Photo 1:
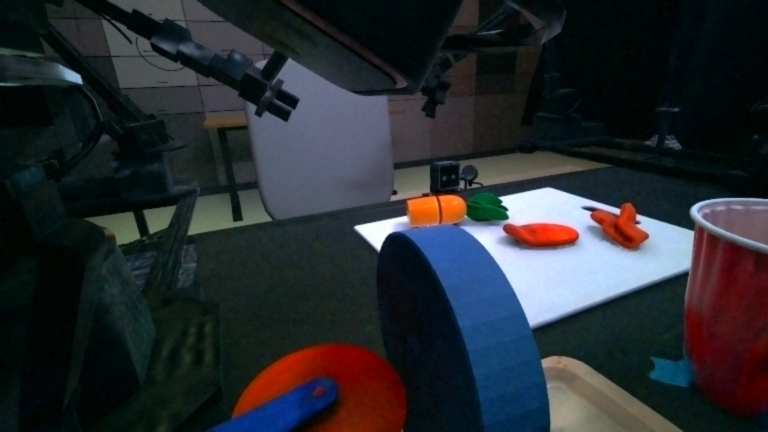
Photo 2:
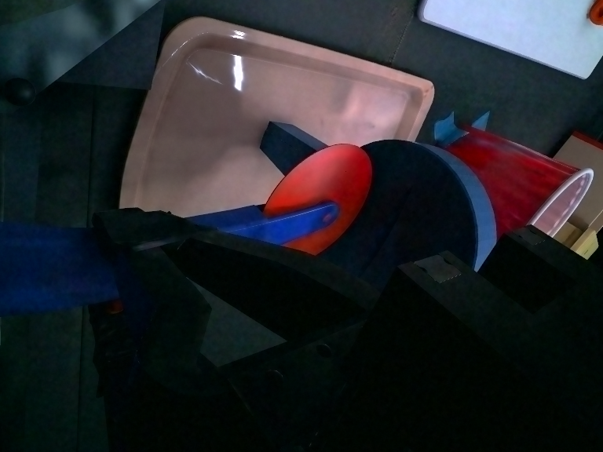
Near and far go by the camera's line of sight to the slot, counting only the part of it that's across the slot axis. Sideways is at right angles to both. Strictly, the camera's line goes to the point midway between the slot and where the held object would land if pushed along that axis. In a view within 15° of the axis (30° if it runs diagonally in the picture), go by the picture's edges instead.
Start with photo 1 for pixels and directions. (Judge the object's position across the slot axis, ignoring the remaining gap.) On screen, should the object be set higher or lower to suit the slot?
higher

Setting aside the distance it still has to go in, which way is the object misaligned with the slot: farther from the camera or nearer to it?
Farther

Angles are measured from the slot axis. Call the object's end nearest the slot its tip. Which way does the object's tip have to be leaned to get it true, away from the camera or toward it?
Toward

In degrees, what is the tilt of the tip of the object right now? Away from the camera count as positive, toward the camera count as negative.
+4°

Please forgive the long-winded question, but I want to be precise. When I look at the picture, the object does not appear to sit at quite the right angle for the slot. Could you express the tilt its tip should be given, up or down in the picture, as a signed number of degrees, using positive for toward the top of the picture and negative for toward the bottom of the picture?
-6°
